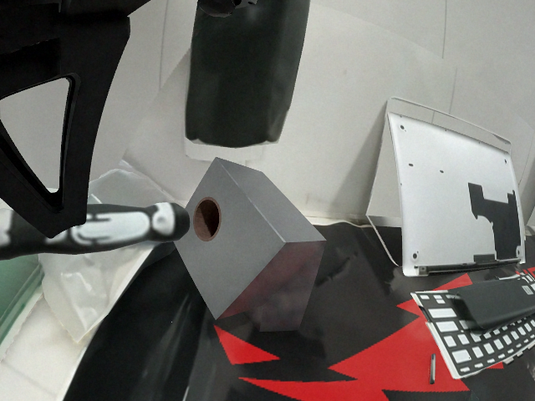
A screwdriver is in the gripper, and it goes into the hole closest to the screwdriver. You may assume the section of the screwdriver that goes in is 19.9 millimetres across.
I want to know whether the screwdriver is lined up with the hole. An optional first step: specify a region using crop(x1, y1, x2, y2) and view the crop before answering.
crop(20, 80, 280, 340)
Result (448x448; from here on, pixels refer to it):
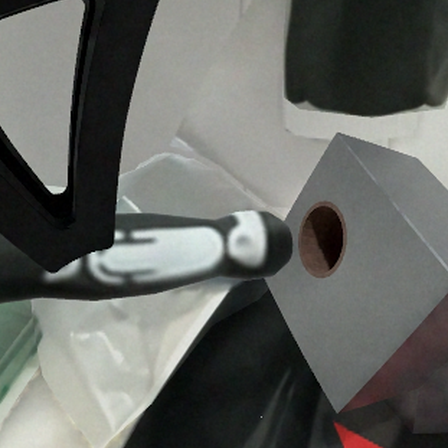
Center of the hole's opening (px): x=320, y=239
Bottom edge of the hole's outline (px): x=318, y=273
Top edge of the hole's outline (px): x=323, y=205
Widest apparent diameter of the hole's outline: 68 px
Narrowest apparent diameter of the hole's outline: 42 px
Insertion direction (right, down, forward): [0.60, 0.12, 0.79]
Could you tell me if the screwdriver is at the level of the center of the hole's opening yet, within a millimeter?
No
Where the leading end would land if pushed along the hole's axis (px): x=318, y=245
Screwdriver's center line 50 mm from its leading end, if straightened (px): x=121, y=227
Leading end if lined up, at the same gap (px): x=283, y=236
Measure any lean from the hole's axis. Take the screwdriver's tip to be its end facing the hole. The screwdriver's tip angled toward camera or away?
toward
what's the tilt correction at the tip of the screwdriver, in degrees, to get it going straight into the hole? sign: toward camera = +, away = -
-2°
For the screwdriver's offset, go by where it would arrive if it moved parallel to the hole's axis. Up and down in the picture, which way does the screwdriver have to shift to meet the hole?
Up
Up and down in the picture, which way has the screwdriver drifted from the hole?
Down
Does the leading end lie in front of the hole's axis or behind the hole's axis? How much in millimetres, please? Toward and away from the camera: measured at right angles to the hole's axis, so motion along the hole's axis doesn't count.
Behind, 1.0 mm
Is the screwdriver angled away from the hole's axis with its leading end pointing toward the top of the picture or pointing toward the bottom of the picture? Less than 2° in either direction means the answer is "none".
Up
